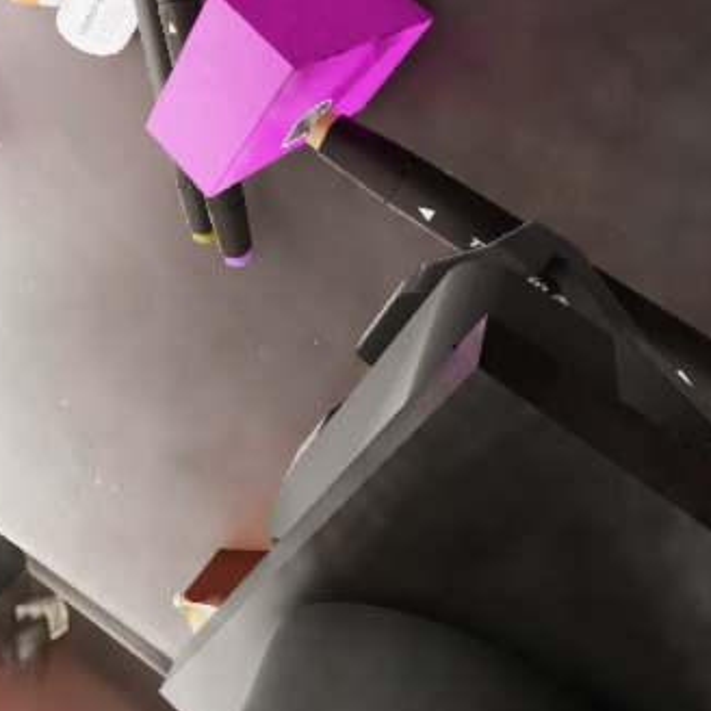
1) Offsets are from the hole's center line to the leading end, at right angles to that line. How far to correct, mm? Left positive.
1.7 mm
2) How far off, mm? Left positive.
-1.7 mm
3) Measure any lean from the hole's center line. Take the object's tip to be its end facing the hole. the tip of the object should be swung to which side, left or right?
right
